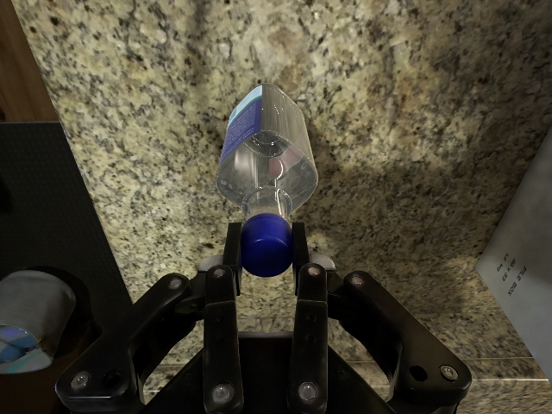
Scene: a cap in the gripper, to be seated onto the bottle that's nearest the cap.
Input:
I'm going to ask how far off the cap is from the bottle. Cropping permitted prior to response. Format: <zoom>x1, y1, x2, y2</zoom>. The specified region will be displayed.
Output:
<zoom>210, 190, 310, 290</zoom>
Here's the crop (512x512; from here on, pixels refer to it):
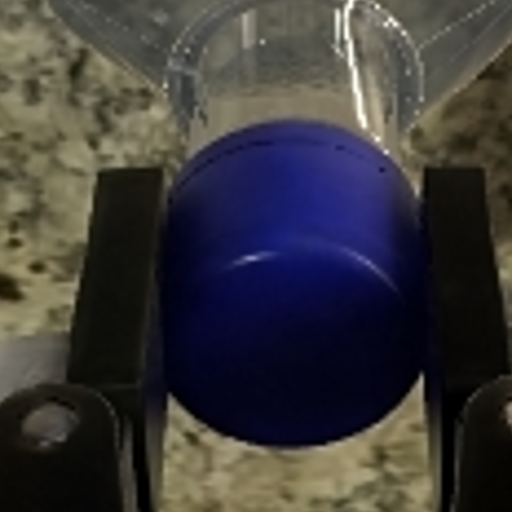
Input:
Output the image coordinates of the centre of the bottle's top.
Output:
[294, 194]
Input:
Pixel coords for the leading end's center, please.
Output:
[290, 231]
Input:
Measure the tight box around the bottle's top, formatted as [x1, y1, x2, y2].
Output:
[187, 108, 403, 275]
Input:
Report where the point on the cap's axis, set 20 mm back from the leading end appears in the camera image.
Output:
[289, 343]
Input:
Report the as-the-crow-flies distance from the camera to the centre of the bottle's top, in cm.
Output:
20.2 cm
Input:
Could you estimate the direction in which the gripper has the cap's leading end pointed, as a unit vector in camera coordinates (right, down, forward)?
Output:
[-0.02, -0.52, 0.85]
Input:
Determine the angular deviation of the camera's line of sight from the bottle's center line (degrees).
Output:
39.6 degrees
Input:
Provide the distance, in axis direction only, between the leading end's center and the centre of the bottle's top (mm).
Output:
4.2 mm
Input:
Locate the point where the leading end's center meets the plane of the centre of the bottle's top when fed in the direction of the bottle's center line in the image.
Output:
[290, 207]
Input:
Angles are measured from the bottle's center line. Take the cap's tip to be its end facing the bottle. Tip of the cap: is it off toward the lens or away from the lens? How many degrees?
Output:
Away from the lens, 4.7°
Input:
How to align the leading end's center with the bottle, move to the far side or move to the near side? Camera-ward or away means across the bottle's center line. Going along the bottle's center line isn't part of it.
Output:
Near side
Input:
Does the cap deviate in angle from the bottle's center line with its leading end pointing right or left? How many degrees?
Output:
Right, 0.3 degrees
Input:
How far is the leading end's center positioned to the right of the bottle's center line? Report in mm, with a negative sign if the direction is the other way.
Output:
-0.5
